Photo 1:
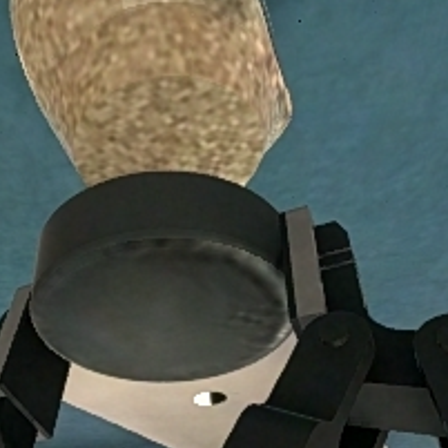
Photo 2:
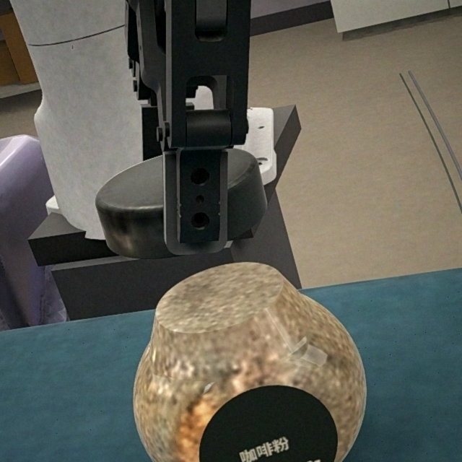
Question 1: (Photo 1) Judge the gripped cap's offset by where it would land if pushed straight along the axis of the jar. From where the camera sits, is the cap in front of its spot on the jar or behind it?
behind
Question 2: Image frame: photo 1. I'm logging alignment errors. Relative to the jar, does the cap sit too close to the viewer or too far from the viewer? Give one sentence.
It sits too far from the viewer.
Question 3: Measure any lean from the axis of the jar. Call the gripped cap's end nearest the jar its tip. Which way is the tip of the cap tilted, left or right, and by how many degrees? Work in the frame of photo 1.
Right, 1.8 degrees
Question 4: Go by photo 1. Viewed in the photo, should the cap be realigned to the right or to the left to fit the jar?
Right
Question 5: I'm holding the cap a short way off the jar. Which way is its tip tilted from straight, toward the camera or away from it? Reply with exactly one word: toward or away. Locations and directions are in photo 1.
away
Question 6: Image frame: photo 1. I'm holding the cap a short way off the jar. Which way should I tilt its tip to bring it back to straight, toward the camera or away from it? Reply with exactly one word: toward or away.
toward
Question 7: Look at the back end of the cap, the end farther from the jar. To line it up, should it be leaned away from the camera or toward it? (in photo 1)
Away
